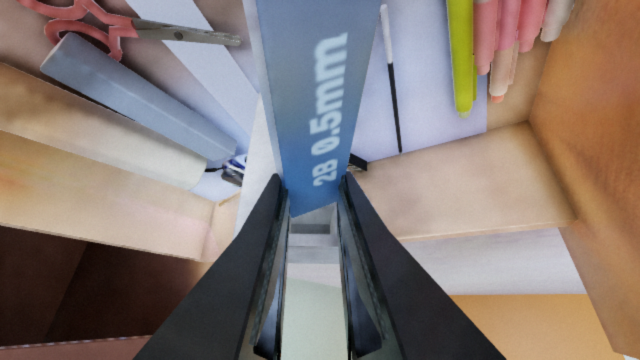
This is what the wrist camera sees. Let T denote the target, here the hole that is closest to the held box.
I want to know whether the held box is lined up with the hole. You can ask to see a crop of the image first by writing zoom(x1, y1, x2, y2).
zoom(140, 0, 440, 300)
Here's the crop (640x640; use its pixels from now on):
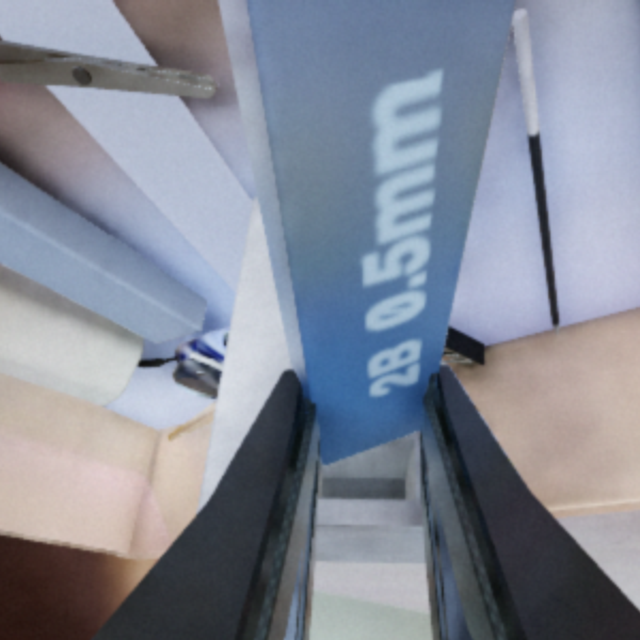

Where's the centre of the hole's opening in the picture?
(362, 467)

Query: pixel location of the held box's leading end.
(363, 419)

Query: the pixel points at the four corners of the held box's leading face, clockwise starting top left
(299, 410), (400, 376), (428, 428), (322, 468)

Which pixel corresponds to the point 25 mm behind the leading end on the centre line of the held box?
(363, 344)

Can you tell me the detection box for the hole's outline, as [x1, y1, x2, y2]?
[307, 435, 415, 500]

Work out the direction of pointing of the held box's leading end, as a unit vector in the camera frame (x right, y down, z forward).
[-0.03, 0.55, 0.83]

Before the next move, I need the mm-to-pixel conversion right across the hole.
4.4

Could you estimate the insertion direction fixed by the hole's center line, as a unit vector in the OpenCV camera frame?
[-0.03, 0.46, 0.89]

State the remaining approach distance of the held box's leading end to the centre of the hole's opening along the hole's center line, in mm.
14.6 mm

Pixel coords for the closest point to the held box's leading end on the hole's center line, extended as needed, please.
(362, 443)

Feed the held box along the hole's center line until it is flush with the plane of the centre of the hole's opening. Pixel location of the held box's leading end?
(363, 445)

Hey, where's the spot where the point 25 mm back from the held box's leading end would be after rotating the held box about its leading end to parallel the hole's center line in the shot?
(363, 358)

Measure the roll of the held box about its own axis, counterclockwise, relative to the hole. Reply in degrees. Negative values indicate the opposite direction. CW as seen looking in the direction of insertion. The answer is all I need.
23.9

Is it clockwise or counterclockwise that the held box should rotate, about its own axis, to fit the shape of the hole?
Clockwise

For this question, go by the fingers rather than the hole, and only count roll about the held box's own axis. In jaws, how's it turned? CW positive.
-22.1°

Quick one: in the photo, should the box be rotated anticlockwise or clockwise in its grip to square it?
It should be rotated clockwise in its grip.

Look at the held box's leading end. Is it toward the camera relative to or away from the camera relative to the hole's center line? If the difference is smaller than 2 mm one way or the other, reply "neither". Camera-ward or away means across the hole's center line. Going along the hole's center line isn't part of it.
Away

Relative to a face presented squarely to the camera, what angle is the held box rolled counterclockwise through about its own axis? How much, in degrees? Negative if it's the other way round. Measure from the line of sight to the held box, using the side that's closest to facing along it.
22.0

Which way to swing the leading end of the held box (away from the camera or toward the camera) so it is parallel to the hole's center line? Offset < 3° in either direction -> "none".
Away

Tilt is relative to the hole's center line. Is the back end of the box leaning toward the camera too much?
No
